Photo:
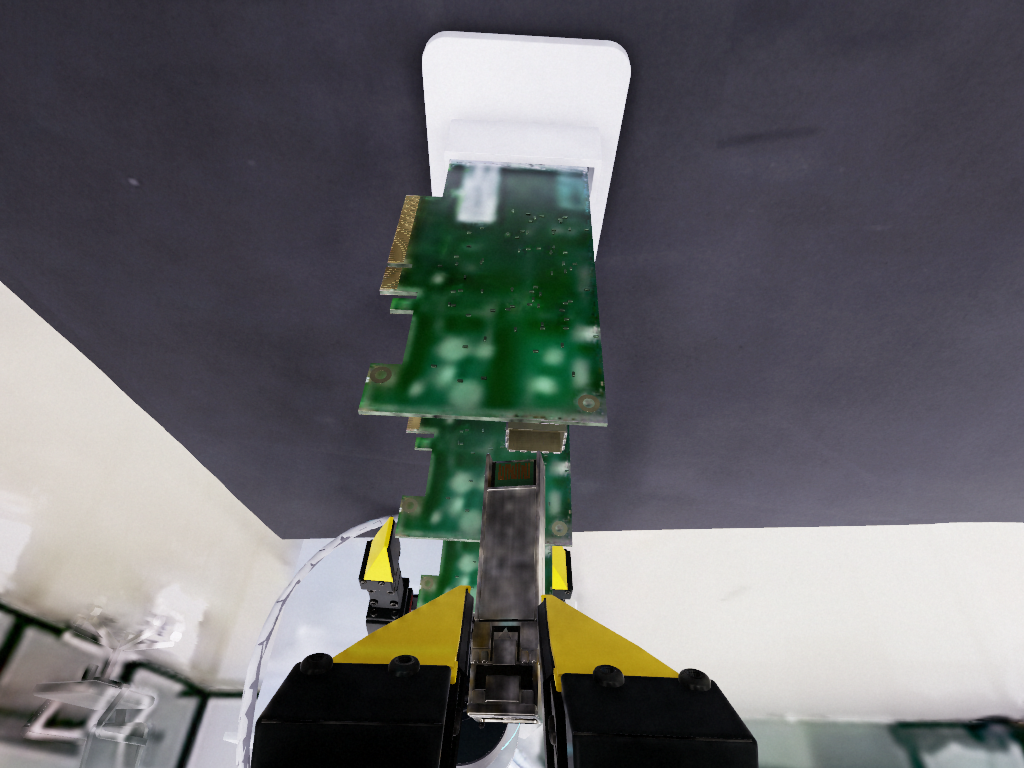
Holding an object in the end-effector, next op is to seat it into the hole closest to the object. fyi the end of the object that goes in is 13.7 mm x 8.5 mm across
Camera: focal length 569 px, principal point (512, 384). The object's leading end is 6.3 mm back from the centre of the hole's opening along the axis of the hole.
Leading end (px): (516, 457)
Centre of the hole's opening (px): (535, 440)
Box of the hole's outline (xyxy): [508, 428, 564, 452]
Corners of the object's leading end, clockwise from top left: (485, 450), (540, 447), (545, 464), (492, 466)
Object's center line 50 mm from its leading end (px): (507, 680)
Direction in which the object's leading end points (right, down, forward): [0.04, -0.81, 0.58]
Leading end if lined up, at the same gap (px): (535, 461)
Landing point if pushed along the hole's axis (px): (517, 436)
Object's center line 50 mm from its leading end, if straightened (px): (506, 677)
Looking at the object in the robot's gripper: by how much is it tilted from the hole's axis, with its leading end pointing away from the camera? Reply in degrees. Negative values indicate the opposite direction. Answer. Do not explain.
-3
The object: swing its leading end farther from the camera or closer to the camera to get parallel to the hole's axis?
Farther
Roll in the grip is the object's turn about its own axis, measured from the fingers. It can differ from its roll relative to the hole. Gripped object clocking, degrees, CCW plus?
+13°
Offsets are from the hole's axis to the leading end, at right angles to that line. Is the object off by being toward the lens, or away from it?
Toward the lens, 1.7 mm.
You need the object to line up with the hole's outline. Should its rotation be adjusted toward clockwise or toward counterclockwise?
It should be adjusted toward clockwise.
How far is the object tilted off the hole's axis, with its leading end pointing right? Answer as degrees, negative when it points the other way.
0
